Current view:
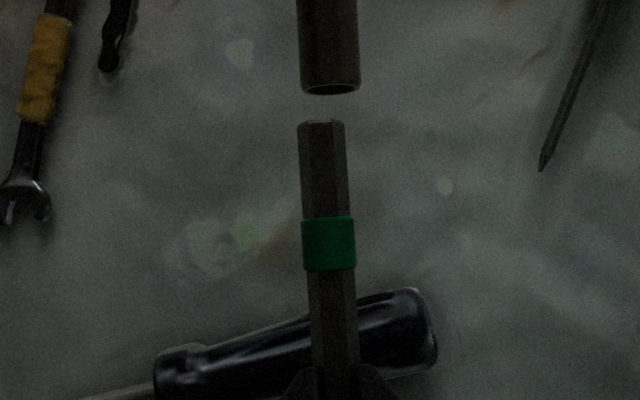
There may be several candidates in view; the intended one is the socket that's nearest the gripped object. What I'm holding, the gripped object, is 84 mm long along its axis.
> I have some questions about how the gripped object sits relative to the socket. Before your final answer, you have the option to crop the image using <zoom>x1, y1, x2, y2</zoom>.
<zoom>190, 0, 500, 310</zoom>
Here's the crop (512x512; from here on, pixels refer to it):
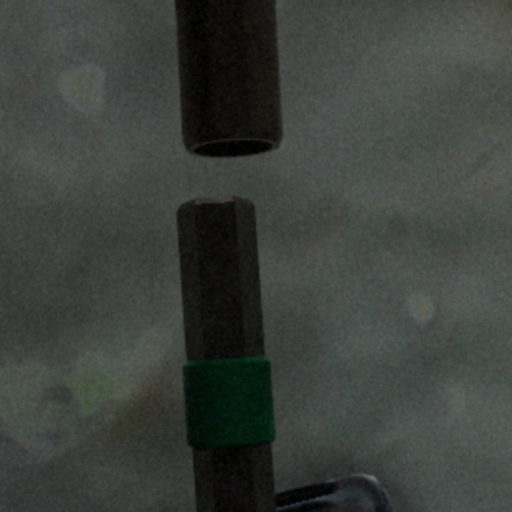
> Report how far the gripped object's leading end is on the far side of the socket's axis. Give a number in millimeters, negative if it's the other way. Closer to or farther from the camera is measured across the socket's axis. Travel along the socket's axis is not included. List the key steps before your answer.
Leading end at x=215, y=201, socket at x=233, y=148
Gap along the axis ≈ 7.2 mm
Pushed straight in, it lands at x=211, y=140
Its miss has a component of 9.1 px towards the camera
Scale that way ≈ 1.7 px/mm
Offset = 9.1 / 1.7 = 5.4 mm
=> -5.4
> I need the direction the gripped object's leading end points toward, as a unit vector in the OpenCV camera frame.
[-0.07, -1.00, 0.03]
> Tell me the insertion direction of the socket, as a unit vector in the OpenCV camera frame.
[-0.05, -1.00, 0.01]
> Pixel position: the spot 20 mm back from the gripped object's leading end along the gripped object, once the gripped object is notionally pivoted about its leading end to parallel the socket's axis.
x=224, y=372
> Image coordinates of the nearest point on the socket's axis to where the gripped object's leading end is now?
x=236, y=206
